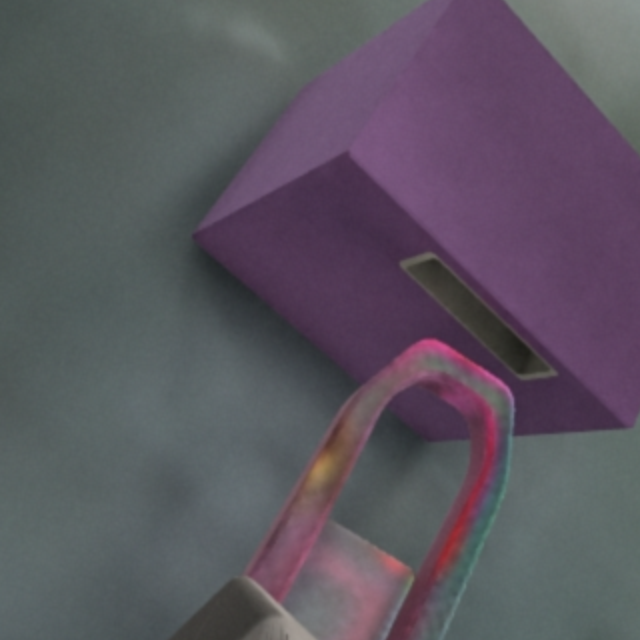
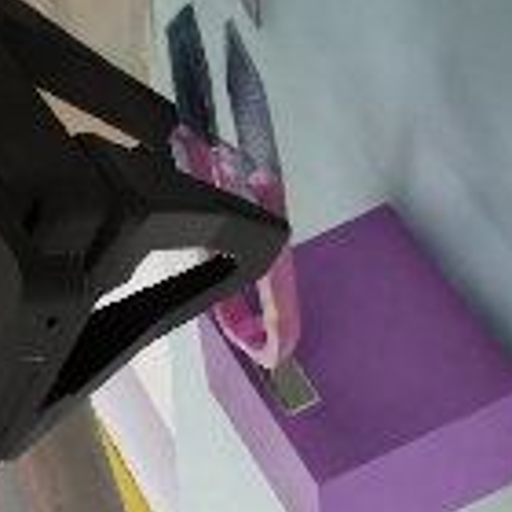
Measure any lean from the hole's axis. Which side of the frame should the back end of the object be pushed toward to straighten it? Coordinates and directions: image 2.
Right

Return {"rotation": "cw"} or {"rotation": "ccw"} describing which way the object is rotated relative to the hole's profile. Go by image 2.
{"rotation": "ccw"}

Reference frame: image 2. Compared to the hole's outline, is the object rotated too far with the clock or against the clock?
against

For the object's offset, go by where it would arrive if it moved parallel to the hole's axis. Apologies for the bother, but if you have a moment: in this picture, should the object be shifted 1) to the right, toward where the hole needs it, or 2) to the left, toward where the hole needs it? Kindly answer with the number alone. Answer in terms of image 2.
1

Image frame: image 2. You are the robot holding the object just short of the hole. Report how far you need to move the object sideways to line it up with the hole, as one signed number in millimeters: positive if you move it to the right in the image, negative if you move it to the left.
+3 mm

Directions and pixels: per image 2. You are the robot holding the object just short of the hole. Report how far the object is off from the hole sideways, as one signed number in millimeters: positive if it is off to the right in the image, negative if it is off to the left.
-3 mm

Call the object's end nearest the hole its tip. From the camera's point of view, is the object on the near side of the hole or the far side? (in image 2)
The near side.

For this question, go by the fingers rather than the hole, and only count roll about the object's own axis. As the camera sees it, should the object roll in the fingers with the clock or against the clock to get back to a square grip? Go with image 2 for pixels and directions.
with the clock

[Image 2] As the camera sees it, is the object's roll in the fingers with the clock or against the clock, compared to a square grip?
against the clock
